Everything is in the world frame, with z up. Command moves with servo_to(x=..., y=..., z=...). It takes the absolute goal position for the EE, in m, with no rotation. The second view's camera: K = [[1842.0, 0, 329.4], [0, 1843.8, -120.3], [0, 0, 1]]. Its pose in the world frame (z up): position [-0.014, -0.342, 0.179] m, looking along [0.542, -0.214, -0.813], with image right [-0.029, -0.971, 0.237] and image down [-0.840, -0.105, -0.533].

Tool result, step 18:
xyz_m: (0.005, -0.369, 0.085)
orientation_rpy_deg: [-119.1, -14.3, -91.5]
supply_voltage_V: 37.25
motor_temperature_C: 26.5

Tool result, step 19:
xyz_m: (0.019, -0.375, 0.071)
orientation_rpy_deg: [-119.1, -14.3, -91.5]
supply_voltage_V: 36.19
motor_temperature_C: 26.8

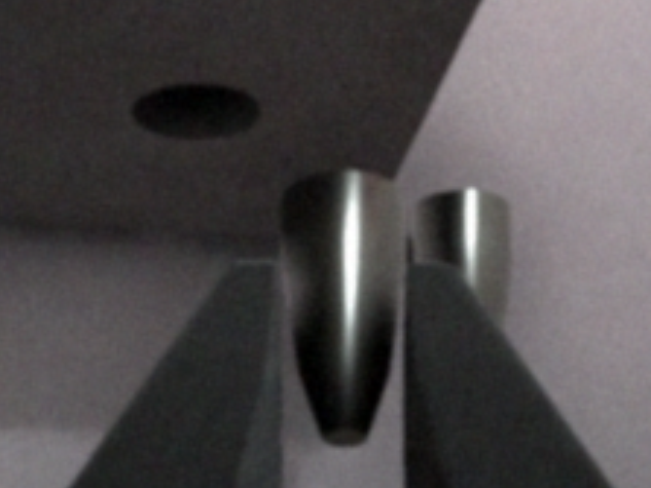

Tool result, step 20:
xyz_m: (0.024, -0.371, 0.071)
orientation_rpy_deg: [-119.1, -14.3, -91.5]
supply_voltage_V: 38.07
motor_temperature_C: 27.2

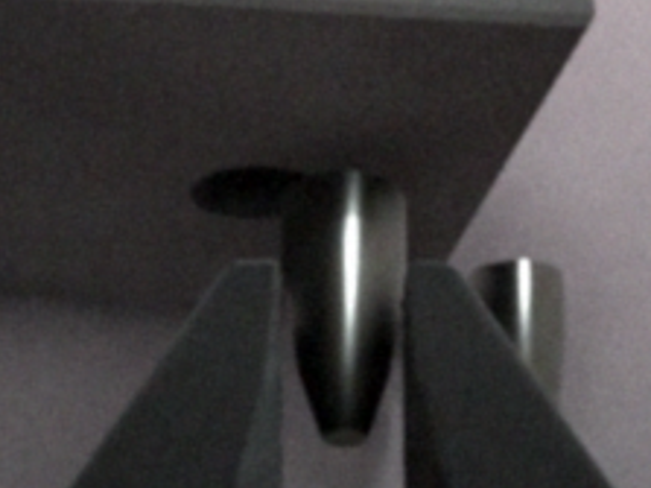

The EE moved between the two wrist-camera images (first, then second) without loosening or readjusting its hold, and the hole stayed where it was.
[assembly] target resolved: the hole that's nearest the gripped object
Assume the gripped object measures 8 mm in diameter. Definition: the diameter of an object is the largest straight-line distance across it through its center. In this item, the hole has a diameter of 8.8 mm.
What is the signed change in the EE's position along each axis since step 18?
(0.019, -0.002, -0.014)
